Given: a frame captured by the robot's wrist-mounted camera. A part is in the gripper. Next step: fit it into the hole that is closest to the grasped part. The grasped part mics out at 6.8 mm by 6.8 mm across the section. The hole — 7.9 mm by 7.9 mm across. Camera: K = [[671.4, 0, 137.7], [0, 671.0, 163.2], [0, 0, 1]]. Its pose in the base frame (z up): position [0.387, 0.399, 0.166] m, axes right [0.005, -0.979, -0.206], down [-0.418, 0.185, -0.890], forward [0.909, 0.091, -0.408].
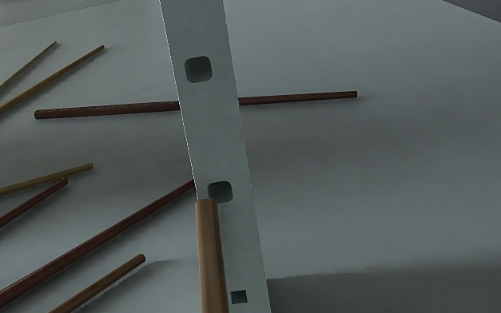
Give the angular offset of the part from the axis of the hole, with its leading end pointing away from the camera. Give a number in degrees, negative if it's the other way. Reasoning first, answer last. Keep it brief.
Leading end at [206, 206]
30 mm back along its center line: [211, 266]
If it were straight, that would be at [208, 259]
The difference has a component of 6.4 px away from the camera
At about 3.07 px/mm, that's 6.4 / 3.07 = 2.1 mm
Its rear end leans asin(2.1 / 30) = 4° that way, so its leading end points towards the camera
=> -4
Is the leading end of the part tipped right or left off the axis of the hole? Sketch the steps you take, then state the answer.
Leading end at [206, 206]
30 mm back along its center line: [211, 266]
If it were straight, that would be at [208, 259]
The difference has a component of 3.0 px right
At about 3.67 px/mm, that's 3.0 / 3.67 = 0.8 mm
Its rear end leans asin(0.8 / 30) = 2° that way, so its leading end points left
=> left
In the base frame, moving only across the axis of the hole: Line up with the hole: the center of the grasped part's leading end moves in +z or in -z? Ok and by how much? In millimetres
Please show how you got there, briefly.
Move right ≈ 4.5 mm, along [-0.07, -0.99, -0.11]
Move away from the camera ≈ 1.4 mm, along [0.01, 0.11, -0.99]
z: 4.5 × -0.11 + 1.4 × -0.99 = -1.9 mm
=> -z, 1.9 mm
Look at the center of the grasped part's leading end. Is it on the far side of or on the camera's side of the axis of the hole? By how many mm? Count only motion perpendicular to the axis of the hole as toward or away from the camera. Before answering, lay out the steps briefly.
Leading end at [206, 206], hole at [220, 192]
Gap along the axis ≈ 11.6 mm
Pushed straight in, it lands at [206, 189]
Its miss has a component of 3.8 px towards the camera
Scale that way ≈ 2.69 px/mm
Offset = 3.8 / 2.69 = 1.4 mm
=> camera's side, 1.4 mm
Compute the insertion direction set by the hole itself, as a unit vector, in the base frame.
[1.00, -0.07, 0.00]
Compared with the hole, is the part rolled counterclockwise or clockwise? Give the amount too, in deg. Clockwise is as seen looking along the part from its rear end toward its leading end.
clockwise, 2°
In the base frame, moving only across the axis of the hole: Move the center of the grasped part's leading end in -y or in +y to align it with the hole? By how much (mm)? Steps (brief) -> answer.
Move right ≈ 4.5 mm, along [-0.07, -0.99, -0.11]
Move away from the camera ≈ 1.4 mm, along [0.01, 0.11, -0.99]
y: 4.5 × -0.99 + 1.4 × 0.11 = -4.3 mm
=> -y, 4.3 mm
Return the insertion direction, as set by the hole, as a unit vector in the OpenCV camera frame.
[0.08, -0.43, 0.90]
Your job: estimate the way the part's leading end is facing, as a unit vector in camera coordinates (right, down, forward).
[0.04, -0.49, 0.87]
